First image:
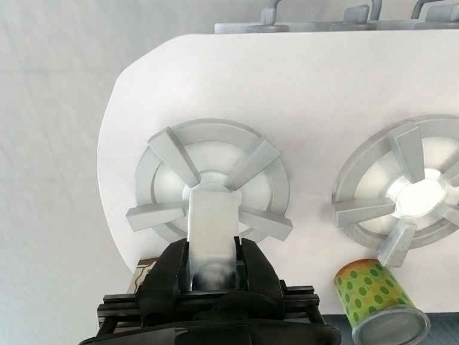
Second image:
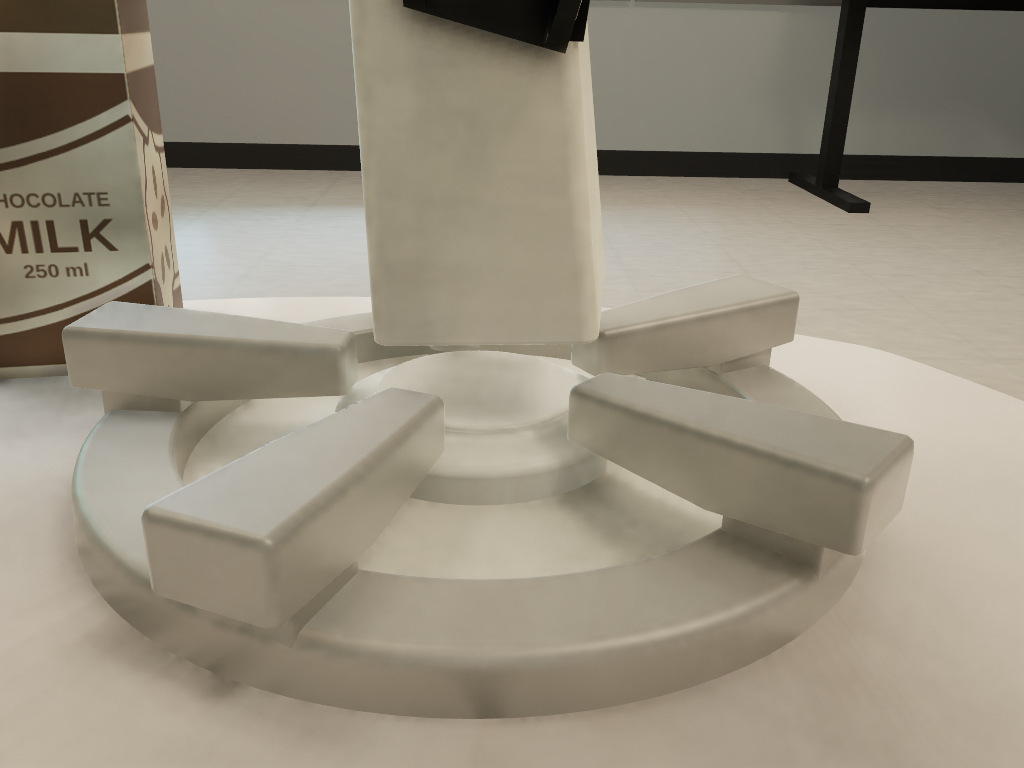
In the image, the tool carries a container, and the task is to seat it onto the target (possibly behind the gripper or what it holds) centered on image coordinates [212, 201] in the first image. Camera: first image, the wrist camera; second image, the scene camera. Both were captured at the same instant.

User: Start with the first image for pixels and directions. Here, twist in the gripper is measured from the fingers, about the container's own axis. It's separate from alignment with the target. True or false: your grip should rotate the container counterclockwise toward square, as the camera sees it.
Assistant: True
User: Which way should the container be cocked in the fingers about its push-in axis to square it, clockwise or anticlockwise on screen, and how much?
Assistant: anticlockwise, 7°
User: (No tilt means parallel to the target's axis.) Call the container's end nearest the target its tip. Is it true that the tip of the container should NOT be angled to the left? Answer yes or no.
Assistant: yes
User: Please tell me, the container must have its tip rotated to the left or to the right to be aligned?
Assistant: To the right.
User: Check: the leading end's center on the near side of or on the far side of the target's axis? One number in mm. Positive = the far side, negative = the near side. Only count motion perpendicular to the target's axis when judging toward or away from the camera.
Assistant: -3
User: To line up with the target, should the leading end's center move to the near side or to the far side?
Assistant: Far side
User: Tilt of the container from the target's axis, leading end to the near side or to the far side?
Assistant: Near side
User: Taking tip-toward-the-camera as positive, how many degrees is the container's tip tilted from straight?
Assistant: 4 degrees
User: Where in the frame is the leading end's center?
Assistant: (211, 209)
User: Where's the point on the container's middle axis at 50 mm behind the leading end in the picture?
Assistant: (212, 263)
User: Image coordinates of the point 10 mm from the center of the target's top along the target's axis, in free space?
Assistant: (211, 208)
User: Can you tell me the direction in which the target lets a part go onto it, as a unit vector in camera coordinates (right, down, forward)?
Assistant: [0.00, -0.47, 0.88]
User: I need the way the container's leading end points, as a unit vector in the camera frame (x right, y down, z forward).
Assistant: [-0.06, -0.54, 0.84]
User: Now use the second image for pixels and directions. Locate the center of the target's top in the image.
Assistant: (479, 384)
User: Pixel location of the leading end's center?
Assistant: (498, 305)
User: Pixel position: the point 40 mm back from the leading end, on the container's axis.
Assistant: (480, 53)
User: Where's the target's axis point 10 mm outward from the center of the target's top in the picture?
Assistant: (479, 330)
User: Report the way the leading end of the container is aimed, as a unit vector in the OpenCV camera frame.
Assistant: [0.06, 0.90, 0.43]
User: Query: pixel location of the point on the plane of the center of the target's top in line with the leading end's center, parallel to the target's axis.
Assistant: (497, 386)
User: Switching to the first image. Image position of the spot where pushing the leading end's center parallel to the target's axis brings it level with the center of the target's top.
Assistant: (212, 198)
